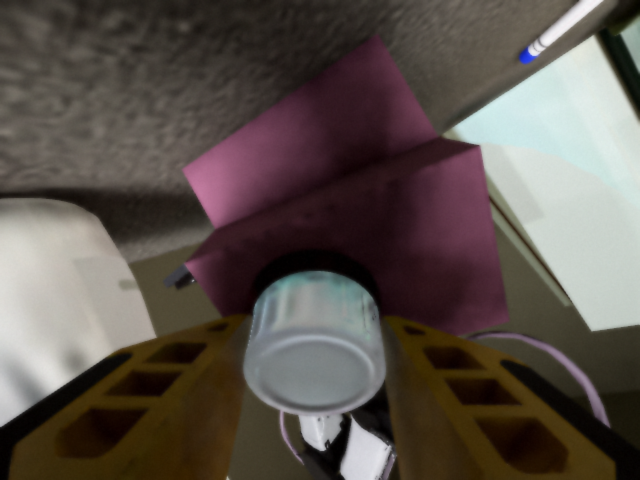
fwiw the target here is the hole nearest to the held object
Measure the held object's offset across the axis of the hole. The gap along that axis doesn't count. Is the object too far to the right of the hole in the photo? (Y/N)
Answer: Y
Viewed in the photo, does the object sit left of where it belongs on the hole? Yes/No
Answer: No
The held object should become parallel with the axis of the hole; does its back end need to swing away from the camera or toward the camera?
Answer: toward
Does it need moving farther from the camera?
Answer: No.
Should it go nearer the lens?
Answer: Yes
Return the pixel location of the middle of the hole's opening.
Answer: (314, 308)
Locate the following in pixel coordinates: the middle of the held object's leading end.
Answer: (316, 321)
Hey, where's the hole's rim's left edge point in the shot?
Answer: (247, 306)
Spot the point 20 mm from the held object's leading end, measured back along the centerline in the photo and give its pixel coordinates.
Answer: (314, 369)
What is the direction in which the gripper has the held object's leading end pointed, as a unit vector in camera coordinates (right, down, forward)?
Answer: [0.01, -0.48, 0.88]
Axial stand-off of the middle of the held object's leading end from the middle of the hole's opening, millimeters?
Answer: 3 mm
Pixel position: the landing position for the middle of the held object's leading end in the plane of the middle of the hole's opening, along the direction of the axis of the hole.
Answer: (316, 315)
